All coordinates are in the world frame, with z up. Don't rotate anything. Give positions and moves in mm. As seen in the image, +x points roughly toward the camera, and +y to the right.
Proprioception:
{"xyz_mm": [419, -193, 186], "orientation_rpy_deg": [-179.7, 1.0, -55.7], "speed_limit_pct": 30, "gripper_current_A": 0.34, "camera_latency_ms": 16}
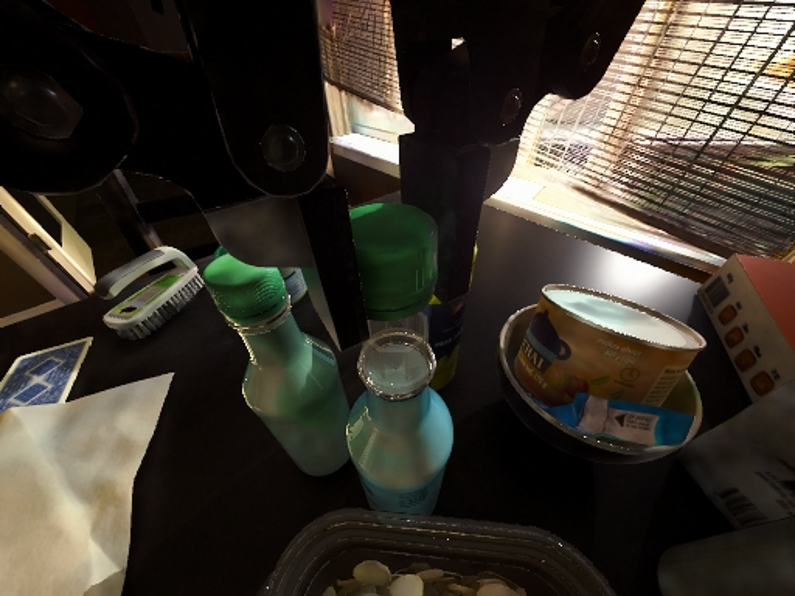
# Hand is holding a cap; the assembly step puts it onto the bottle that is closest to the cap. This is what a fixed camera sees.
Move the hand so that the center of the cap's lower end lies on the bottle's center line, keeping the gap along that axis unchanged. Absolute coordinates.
[421, -191, 186]
